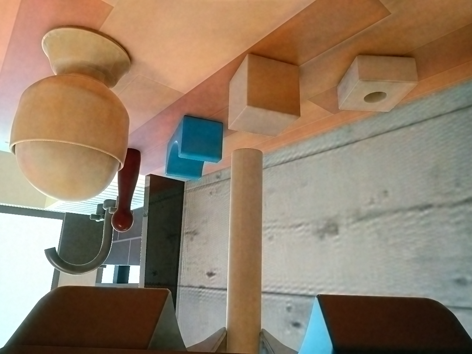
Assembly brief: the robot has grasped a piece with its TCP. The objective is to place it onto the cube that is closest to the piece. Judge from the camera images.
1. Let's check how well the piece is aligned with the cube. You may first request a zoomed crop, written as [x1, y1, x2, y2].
[160, 40, 390, 270]
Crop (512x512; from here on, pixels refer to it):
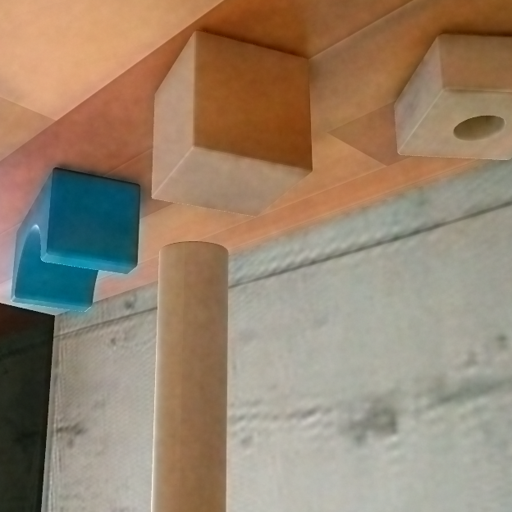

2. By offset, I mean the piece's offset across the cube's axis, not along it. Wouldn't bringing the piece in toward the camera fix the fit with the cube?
No

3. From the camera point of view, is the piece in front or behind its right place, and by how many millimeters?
In front, 5.0 mm

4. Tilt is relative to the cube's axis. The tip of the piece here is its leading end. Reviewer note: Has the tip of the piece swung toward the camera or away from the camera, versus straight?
The tip has swung 5° toward the camera.

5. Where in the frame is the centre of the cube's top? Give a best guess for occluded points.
(228, 186)

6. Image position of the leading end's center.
(193, 250)

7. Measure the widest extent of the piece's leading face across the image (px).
69

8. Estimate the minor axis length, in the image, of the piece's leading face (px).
20

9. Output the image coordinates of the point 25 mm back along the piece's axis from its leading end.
(192, 362)

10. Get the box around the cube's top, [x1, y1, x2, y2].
[150, 146, 314, 218]

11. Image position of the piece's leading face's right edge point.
(228, 250)

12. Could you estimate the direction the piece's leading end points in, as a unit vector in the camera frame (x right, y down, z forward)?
[0.02, -0.98, 0.21]

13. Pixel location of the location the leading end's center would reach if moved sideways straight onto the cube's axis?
(228, 258)

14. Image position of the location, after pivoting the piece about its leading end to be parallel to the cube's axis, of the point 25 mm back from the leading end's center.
(192, 360)

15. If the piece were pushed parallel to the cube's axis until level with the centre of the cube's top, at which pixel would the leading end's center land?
(195, 176)
